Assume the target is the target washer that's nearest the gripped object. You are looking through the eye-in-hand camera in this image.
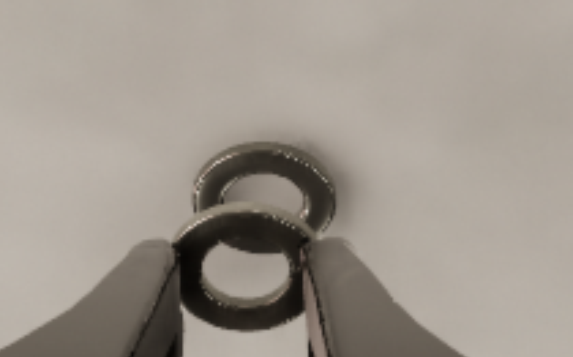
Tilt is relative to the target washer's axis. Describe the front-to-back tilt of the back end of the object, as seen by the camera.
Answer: Leaning toward the camera

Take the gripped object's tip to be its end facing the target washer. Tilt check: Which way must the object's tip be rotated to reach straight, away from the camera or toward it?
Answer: The tip must be rotated 6° toward the camera.

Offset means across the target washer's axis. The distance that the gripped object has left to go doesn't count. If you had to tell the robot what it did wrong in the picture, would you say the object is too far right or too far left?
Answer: I'd say it's too far left.

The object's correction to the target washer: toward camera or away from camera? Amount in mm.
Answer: Away from camera, 8.5 mm.
